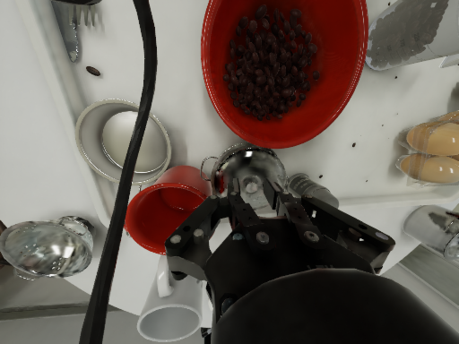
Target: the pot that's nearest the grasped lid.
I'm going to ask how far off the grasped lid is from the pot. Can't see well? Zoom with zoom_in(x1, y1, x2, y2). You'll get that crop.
zoom_in(180, 80, 330, 230)
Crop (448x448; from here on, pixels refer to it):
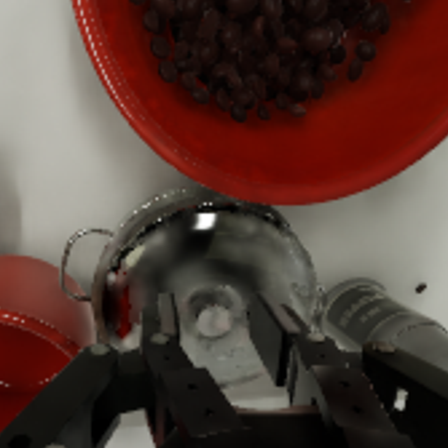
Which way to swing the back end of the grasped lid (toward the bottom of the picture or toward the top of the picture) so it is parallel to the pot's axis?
Up
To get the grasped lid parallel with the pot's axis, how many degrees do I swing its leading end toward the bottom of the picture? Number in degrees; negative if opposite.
6
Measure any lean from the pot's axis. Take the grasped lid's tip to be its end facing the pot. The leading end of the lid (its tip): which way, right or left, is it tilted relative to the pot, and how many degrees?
Right, 6°
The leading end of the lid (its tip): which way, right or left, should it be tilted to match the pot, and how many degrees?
Left, 6°
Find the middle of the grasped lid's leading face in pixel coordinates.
(209, 307)
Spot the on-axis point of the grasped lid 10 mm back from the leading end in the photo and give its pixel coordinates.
(214, 319)
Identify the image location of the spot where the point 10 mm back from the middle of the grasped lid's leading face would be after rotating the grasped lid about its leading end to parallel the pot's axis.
(216, 317)
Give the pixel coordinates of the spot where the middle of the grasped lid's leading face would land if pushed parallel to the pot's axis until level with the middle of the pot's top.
(205, 300)
